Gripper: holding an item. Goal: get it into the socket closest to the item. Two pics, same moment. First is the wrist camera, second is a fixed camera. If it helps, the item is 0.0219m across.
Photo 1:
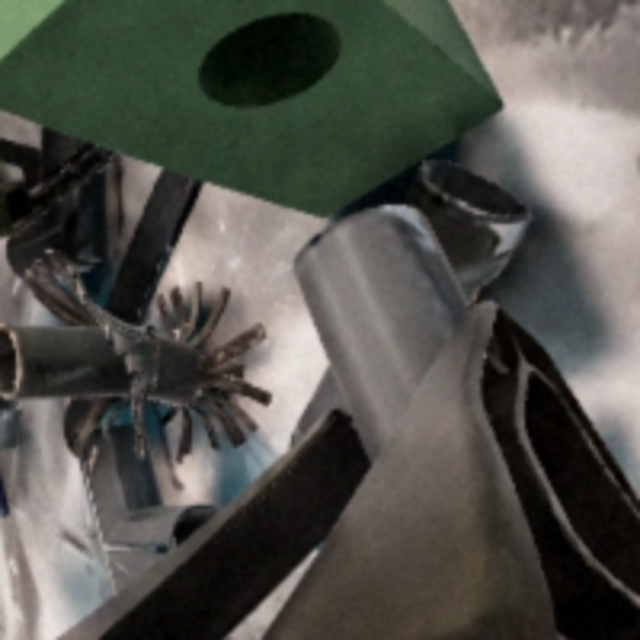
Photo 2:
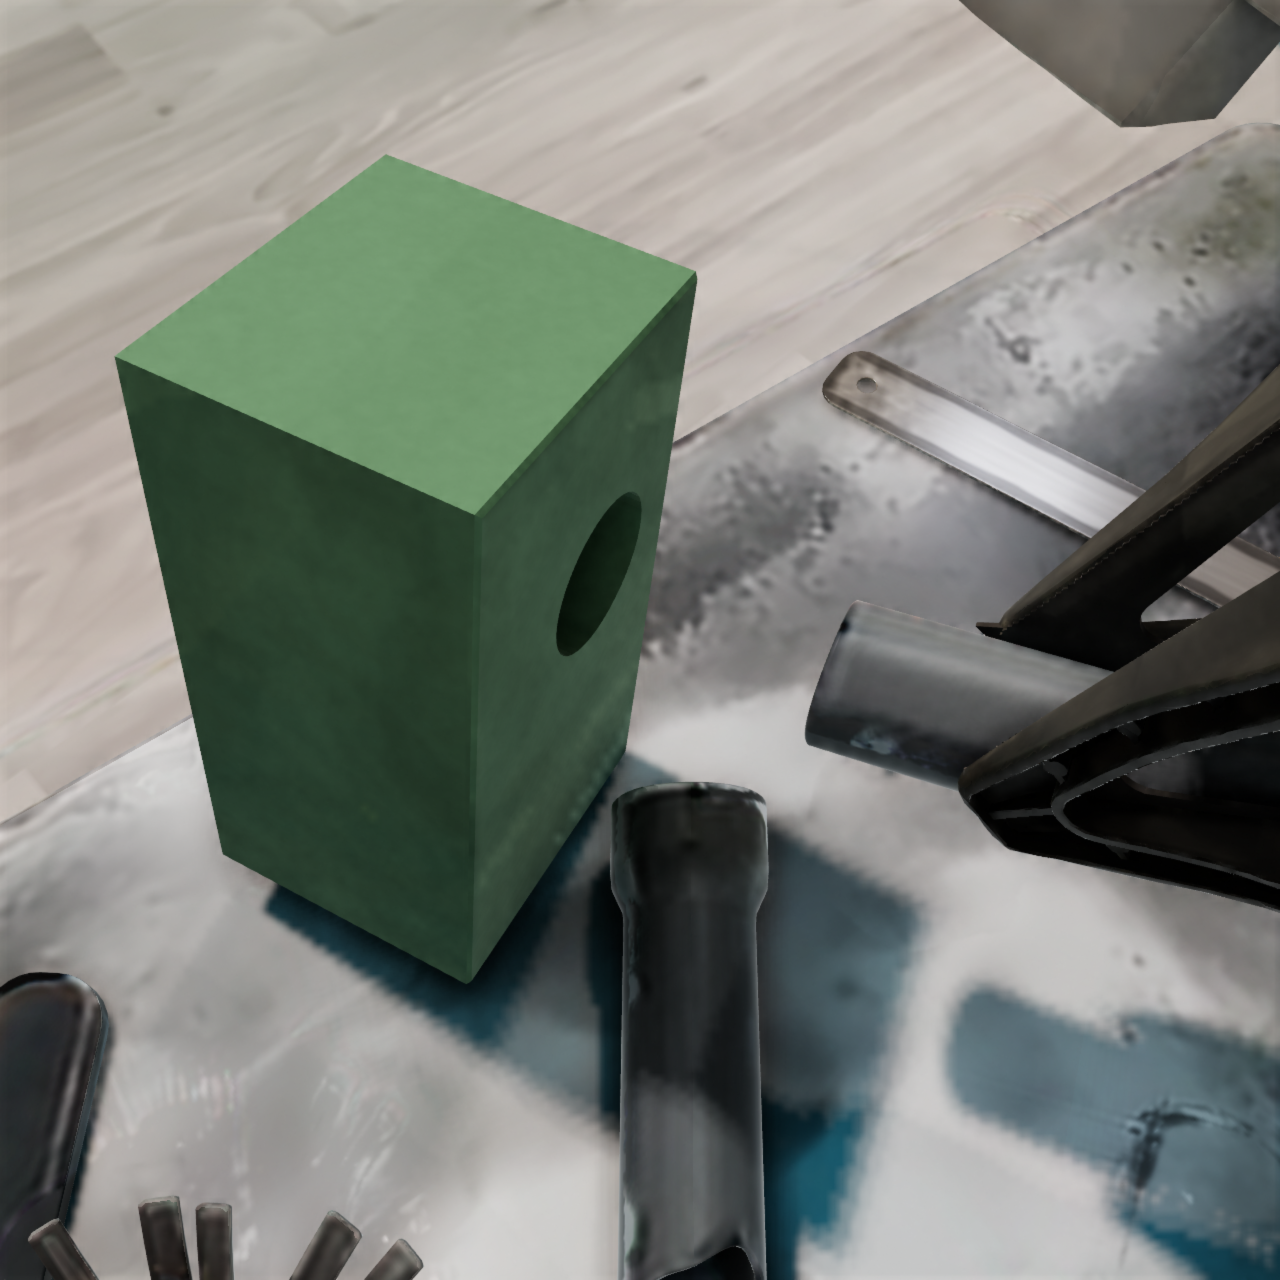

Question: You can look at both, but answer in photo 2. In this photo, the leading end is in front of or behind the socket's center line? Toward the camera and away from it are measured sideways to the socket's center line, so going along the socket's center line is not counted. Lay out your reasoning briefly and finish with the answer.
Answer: Photo 2: leading end at x=828, y=671, socket at x=600, y=574
Photo 1: leading end at x=358, y=242, socket at x=271, y=63
Let g be the gap along the axis, d the offset away from photo 2's camera, and s the offset downward in photo 2
s ≈ -0.6 mm
In photo 2 it looks 35.5 mm out along the axis: 0.96 g + 0.28 d = 35.5
In photo 1 it looks 3.1 mm across the axis (right is positive): 0.93 d - 0.37 s = 3.1
Solving: g = 36.1 mm, d = 3.1 mm
Answer: behind
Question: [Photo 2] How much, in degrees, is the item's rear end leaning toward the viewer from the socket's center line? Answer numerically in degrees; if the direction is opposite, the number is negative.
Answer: 2
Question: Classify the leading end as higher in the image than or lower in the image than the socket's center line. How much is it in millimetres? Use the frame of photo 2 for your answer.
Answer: higher, 0.6 mm
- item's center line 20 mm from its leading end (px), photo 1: x=409, y=356
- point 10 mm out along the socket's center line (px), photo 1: x=287, y=109
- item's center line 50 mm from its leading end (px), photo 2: x=1186, y=777
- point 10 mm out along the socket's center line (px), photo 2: x=660, y=601
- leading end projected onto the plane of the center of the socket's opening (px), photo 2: x=607, y=573
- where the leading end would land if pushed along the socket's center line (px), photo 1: x=288, y=59
